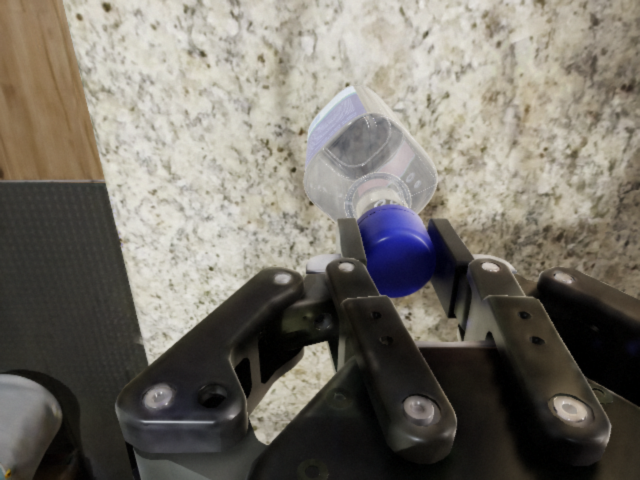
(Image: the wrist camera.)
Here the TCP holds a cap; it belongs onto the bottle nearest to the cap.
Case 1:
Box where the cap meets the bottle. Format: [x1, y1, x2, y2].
[320, 160, 460, 300]
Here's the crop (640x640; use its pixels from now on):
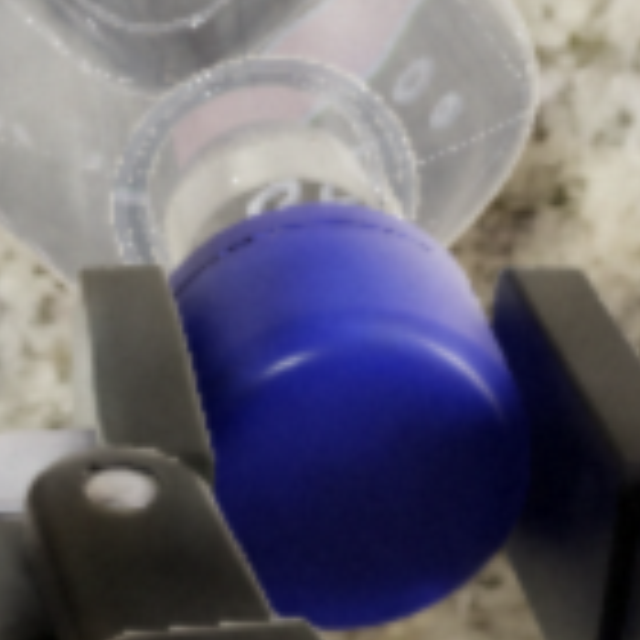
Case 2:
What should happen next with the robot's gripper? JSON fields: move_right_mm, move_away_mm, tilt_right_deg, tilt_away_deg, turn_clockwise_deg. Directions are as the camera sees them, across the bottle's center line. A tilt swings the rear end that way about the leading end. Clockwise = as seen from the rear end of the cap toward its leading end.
{"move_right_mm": 0.4, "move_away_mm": 1.7, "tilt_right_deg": 0, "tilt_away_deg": -3, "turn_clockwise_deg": 0}
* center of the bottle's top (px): (290, 284)
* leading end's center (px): (308, 358)
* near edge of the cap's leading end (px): (261, 210)
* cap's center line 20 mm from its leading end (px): (347, 481)
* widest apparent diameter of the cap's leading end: 349 px
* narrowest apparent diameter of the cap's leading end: 296 px
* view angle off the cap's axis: 30.7°
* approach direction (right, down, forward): [0.00, -0.45, 0.89]
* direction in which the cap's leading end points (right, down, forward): [-0.01, -0.49, 0.87]
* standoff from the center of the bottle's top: 18.9 mm
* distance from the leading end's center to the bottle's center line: 1.8 mm
